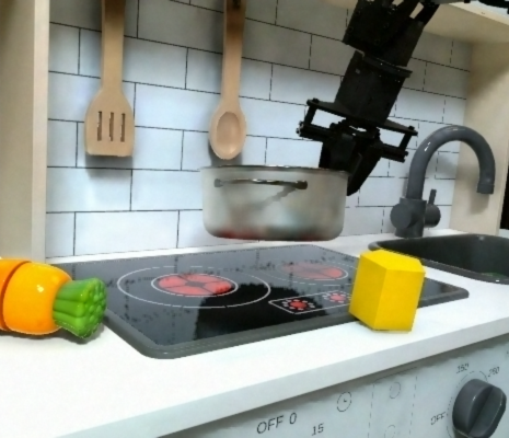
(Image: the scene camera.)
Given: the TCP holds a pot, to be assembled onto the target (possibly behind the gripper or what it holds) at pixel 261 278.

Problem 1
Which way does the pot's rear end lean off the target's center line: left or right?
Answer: left
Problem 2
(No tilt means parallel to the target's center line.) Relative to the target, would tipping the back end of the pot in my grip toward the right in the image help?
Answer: Yes
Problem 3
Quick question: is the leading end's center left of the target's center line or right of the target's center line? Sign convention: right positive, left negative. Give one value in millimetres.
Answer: 6.2
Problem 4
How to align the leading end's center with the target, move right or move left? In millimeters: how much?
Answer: 6.2 mm left
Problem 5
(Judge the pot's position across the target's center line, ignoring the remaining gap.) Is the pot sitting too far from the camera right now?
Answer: Yes
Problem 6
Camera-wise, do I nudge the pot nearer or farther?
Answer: nearer
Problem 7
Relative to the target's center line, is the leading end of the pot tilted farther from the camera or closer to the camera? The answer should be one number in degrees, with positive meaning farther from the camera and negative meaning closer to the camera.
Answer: -8
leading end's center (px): x=272, y=238
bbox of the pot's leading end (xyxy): [210, 234, 334, 242]
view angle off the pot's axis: 87°
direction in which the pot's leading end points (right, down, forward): [-0.03, 1.00, 0.01]
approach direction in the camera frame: [-0.08, 0.99, 0.15]
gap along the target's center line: 28.3 mm
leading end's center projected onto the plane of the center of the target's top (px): x=269, y=273
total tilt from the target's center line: 8°
